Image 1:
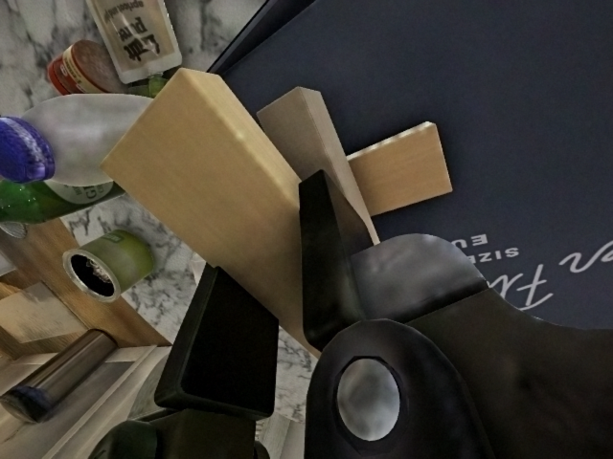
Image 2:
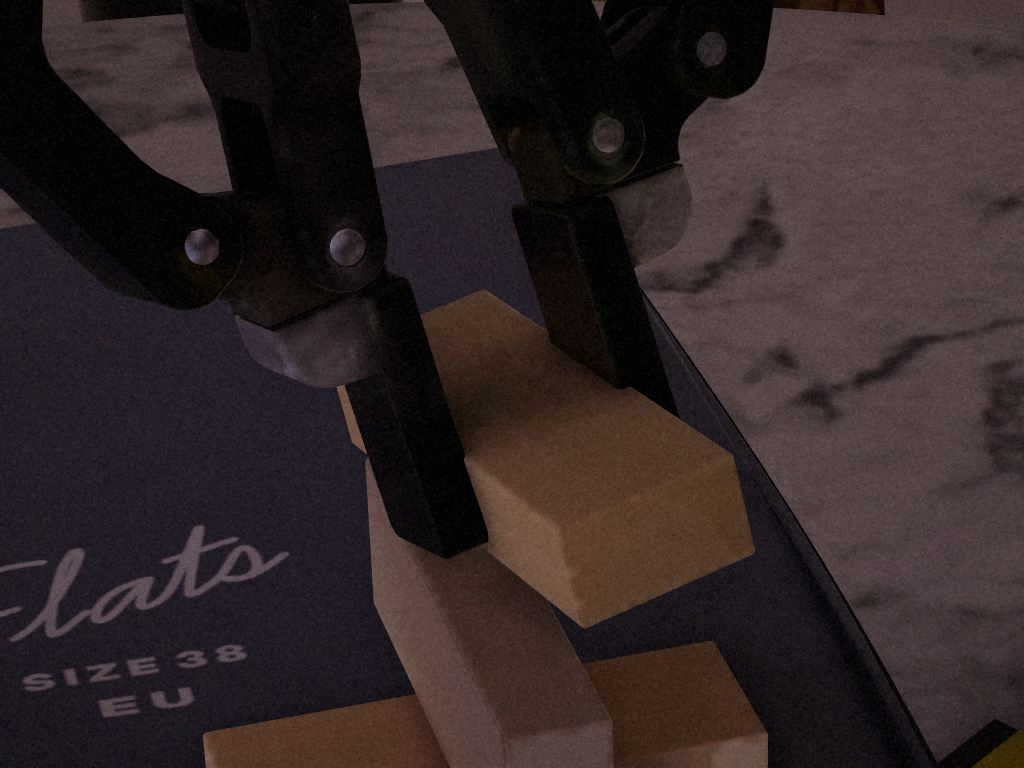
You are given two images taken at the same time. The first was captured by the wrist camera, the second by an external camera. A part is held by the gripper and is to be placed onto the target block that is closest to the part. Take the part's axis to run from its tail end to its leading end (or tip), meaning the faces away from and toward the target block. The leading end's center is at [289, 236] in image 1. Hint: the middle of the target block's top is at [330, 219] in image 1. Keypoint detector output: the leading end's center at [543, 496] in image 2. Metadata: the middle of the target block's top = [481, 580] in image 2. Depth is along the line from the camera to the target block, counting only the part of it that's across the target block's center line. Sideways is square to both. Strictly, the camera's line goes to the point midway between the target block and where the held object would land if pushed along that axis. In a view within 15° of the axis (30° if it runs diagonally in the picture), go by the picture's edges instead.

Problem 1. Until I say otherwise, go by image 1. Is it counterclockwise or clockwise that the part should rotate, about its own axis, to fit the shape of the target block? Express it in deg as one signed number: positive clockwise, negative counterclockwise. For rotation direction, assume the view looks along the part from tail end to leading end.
10.5
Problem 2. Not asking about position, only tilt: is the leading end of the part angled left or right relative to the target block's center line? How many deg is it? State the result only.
Left, 11.5 degrees
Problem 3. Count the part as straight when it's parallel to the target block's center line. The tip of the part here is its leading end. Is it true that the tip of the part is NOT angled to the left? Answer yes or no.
no
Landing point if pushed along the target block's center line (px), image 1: [303, 215]
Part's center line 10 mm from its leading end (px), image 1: [283, 257]
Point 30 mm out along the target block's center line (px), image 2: [473, 389]
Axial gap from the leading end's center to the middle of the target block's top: 14.4 mm
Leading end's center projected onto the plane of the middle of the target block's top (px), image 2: [546, 586]
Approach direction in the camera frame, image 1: [0.27, -0.44, 0.86]
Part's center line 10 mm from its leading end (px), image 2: [526, 430]
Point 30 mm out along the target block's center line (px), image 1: [305, 278]
